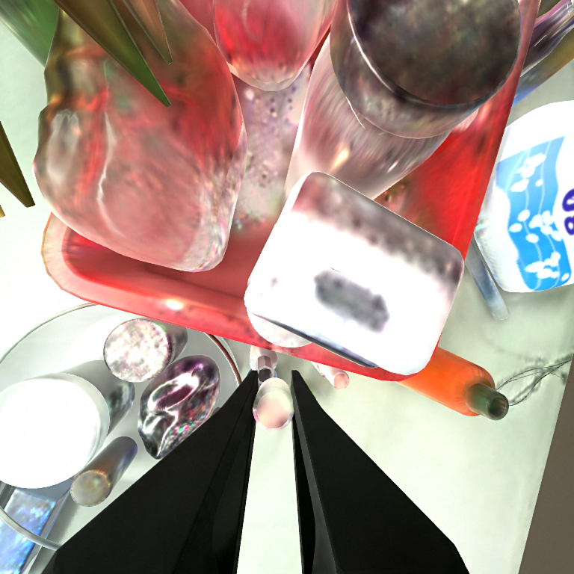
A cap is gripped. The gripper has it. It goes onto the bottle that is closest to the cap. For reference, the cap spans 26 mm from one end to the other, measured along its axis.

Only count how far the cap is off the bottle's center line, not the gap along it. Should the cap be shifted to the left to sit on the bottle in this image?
Yes
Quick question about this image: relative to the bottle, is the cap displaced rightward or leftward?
It's displaced rightward.
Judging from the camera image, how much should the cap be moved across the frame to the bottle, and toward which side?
4 mm toward the left
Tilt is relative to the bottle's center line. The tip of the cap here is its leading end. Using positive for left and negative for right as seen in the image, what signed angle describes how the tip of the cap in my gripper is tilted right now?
-3°
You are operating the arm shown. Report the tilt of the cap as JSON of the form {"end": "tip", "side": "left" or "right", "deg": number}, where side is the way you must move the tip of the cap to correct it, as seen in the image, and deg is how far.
{"end": "tip", "side": "left", "deg": 3}
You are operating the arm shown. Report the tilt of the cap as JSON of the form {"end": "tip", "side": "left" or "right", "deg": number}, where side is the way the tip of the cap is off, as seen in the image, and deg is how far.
{"end": "tip", "side": "right", "deg": 3}
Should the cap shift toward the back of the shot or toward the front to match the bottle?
Toward the back
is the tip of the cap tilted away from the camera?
yes
